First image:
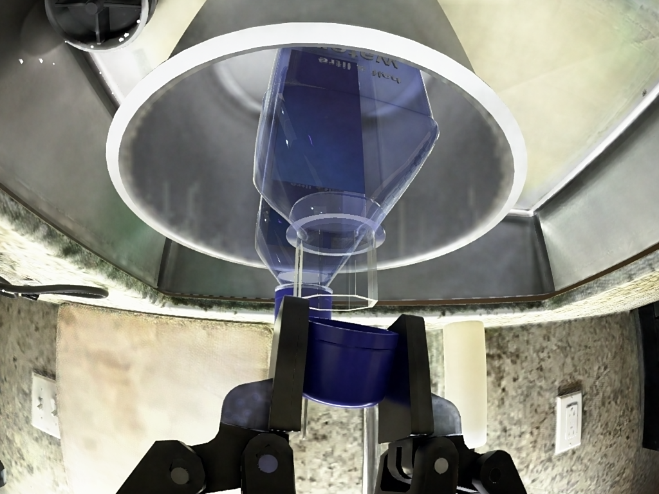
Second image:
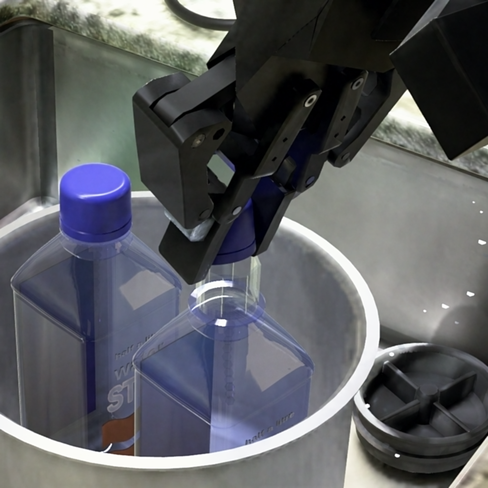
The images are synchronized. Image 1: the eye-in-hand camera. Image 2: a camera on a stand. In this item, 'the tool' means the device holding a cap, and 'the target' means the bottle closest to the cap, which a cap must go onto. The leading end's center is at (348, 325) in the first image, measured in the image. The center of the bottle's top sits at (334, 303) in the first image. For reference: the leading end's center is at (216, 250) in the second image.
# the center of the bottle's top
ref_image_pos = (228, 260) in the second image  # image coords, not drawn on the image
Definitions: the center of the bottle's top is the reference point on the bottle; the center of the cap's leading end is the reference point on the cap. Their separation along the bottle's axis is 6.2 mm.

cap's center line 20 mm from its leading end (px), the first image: (336, 386)
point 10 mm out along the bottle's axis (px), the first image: (334, 336)
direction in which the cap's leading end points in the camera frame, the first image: [0.18, -0.97, 0.16]
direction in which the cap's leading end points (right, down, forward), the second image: [0.05, 0.93, 0.36]
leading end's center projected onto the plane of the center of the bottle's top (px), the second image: (216, 262)
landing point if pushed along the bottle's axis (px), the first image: (348, 305)
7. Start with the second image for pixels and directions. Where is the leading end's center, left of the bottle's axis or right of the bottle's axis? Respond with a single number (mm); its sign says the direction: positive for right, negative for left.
-5
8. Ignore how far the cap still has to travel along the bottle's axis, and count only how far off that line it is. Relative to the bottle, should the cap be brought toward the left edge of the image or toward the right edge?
It should be brought toward the right edge.
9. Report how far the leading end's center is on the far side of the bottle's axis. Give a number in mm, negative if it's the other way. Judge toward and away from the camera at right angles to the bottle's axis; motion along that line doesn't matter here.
-2
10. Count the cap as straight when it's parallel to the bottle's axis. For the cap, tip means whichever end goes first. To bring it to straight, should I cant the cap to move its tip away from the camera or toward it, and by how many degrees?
Tip away from the camera, 14°
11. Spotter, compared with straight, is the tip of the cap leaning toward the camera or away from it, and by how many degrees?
Toward the camera, 14°
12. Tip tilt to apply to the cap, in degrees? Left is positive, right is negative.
+6°
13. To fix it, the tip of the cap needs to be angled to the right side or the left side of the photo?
It needs to be angled to the left side.
